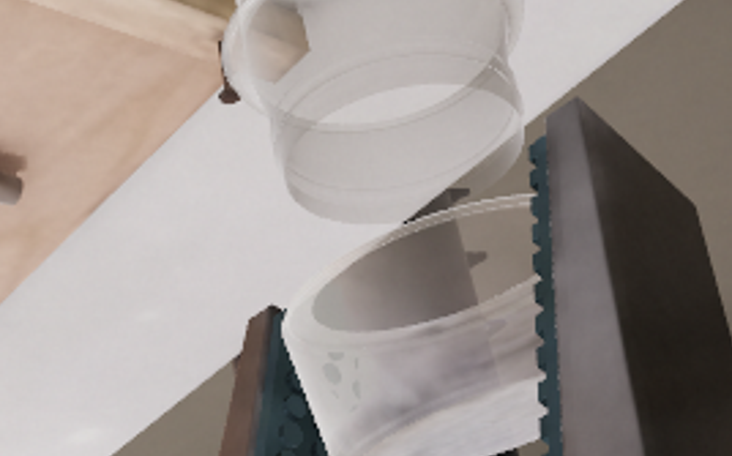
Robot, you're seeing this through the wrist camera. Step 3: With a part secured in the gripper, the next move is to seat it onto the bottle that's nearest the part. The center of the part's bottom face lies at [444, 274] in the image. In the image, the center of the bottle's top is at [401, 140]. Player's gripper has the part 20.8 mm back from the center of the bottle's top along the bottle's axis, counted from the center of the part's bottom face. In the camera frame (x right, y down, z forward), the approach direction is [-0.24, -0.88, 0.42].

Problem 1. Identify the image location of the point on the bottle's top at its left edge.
[277, 171]

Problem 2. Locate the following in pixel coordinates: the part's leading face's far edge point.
[454, 323]

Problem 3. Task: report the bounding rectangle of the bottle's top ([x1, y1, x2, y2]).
[277, 60, 523, 208]

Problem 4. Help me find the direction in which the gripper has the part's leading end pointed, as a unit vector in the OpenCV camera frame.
[-0.32, -0.90, 0.29]

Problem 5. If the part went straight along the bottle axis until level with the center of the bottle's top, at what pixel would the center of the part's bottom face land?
[408, 137]

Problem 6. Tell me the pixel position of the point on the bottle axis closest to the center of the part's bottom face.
[436, 277]

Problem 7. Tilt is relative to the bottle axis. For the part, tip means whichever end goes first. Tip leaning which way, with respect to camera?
Toward the camera.

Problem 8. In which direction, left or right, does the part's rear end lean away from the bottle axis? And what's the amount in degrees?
5° right

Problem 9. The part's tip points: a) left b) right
a

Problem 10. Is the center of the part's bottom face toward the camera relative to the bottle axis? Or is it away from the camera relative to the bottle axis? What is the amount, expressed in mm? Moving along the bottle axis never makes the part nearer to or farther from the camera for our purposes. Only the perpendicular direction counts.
0.3 mm toward
